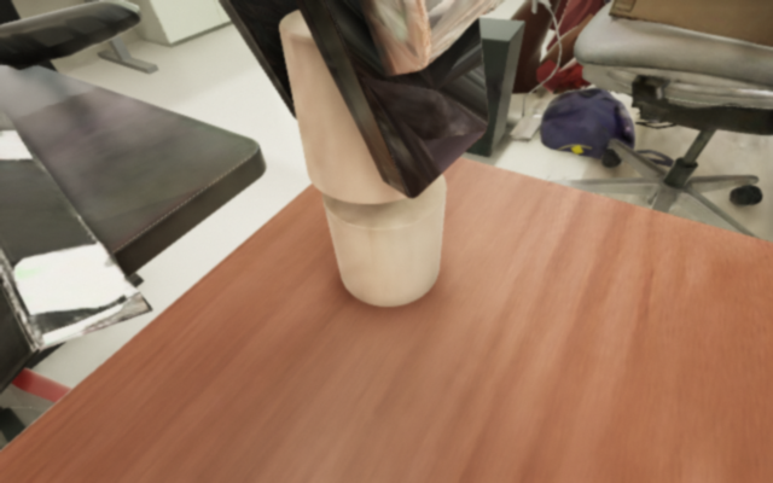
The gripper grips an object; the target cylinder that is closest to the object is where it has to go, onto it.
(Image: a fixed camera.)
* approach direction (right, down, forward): [0.07, 0.68, 0.73]
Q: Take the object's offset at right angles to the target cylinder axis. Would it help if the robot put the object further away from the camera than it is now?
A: No
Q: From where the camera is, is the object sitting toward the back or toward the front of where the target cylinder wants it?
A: back
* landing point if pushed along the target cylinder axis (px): (374, 180)
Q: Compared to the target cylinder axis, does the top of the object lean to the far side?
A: yes
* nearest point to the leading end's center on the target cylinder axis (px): (382, 169)
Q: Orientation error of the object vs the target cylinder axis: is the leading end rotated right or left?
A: left
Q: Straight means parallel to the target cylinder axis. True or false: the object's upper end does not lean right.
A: false
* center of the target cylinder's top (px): (383, 184)
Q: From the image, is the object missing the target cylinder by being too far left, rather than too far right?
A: Yes
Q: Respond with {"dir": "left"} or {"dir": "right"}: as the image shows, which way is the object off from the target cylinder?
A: {"dir": "left"}
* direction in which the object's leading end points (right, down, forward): [0.02, 0.71, 0.70]
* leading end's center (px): (372, 165)
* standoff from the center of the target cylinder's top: 4.3 mm
